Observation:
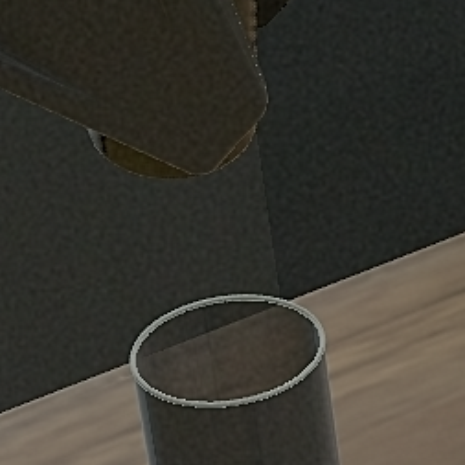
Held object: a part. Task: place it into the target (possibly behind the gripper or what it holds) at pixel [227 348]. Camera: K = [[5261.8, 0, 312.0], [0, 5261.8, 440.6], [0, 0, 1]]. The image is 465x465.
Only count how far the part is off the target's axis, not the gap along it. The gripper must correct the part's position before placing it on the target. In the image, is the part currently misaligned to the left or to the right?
To the left

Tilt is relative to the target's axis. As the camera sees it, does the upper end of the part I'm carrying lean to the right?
Yes

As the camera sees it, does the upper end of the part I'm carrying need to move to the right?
No

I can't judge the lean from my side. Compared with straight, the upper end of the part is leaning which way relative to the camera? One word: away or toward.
toward

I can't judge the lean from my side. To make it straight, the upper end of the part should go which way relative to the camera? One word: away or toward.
away

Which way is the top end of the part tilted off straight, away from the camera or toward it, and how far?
Toward the camera, 13 degrees
